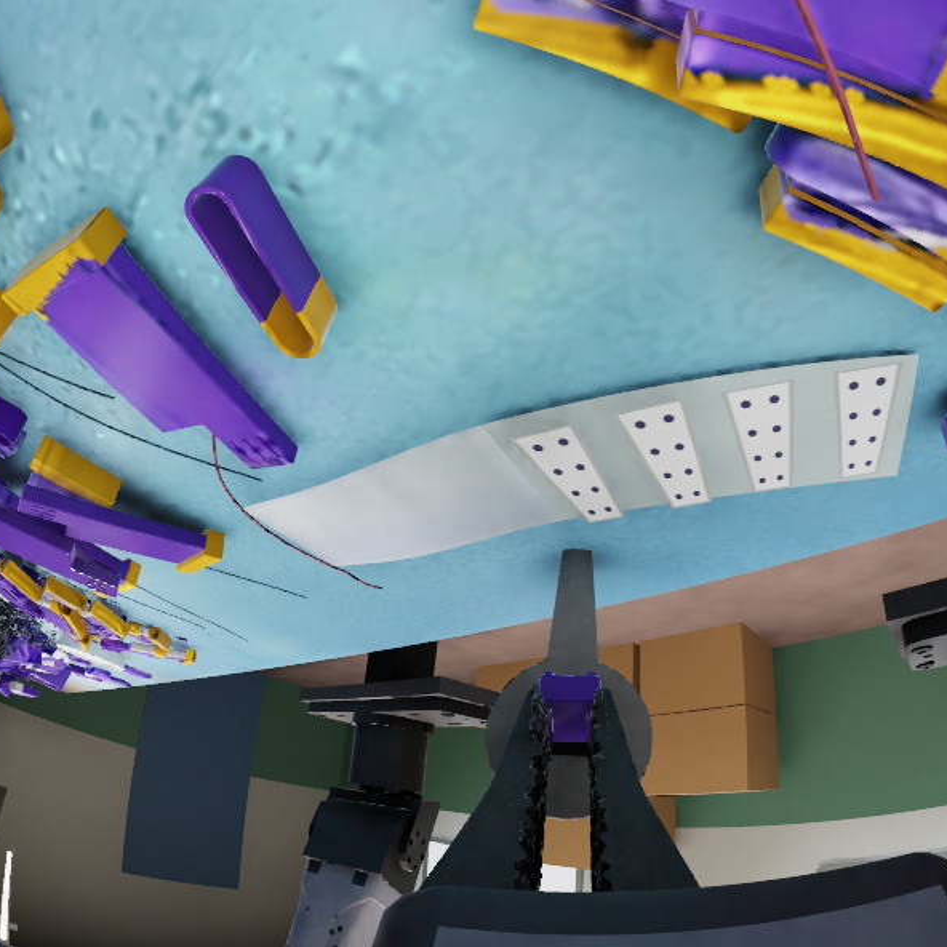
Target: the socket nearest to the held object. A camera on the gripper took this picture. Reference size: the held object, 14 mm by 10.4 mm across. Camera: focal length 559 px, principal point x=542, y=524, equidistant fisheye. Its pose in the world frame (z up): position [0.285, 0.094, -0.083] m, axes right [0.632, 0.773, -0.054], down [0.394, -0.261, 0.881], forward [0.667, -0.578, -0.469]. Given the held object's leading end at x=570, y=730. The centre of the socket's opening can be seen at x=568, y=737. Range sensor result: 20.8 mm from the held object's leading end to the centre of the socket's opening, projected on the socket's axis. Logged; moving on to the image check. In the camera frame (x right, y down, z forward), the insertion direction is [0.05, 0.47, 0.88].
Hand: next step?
Tilt the held object's rear end 18° toward the bottom of the picture, pivoting on its leading end. Shift the held object 0.06 cm toward the top of the picture. Then guide it straight in.
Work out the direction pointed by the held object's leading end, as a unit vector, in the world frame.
[0.78, -0.55, 0.31]
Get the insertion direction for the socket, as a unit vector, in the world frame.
[0.81, -0.59, 0.00]
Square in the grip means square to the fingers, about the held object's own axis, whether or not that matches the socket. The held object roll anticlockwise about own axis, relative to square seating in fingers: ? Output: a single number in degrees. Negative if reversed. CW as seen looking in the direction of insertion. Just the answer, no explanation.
-1
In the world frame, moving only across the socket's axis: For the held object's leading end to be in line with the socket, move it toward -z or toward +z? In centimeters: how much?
-z, 0.06 cm
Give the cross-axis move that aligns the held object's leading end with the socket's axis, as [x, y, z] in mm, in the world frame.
[-0.3, -0.4, -0.6]
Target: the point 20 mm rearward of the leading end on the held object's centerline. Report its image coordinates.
x=569, y=695
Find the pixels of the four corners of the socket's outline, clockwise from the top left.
x=545, y=717, x=594, y=719, x=593, y=756, x=542, y=754
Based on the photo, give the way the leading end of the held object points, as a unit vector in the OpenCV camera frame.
[0.05, 0.72, 0.69]
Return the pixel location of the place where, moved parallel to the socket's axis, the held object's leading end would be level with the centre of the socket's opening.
x=570, y=739
